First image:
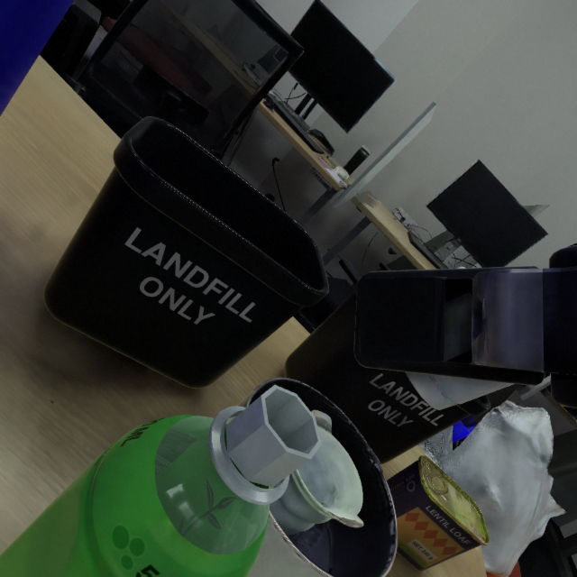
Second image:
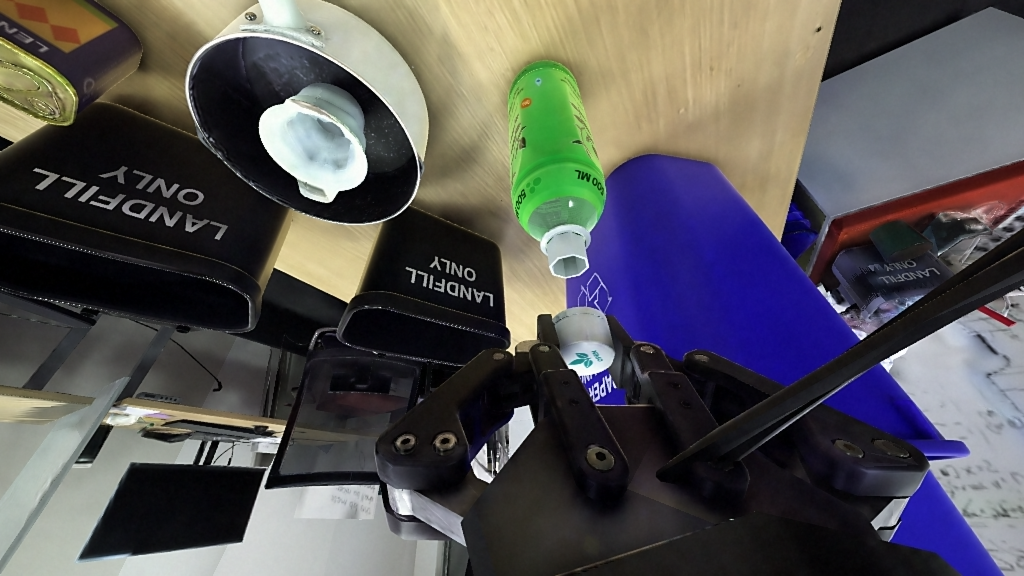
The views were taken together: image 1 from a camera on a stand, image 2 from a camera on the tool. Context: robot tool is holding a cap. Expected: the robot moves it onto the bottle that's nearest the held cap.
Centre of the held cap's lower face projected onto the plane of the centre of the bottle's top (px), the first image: [304, 436]
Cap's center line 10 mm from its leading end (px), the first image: [451, 338]
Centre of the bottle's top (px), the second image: [569, 266]
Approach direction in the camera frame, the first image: [-0.66, 0.64, 0.38]
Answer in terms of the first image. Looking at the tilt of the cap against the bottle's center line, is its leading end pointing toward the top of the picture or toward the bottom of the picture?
Up
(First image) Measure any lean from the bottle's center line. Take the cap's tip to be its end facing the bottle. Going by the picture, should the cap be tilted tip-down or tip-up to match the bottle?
tip-down
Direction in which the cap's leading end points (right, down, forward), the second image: [0.01, -0.70, 0.72]
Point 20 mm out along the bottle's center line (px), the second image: [573, 295]
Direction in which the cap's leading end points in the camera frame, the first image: [-0.77, 0.45, 0.45]
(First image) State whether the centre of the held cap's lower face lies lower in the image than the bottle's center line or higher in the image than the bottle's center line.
Lower
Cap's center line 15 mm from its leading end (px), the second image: [582, 349]
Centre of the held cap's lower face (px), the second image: [577, 325]
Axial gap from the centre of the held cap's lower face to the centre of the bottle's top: 41.9 mm
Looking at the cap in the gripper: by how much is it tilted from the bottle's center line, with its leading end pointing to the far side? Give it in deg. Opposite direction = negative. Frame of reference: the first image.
0.8
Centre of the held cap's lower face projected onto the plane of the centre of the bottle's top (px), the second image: [567, 261]
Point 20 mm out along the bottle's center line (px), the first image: [339, 382]
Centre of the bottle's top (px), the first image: [291, 419]
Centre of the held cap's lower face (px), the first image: [414, 353]
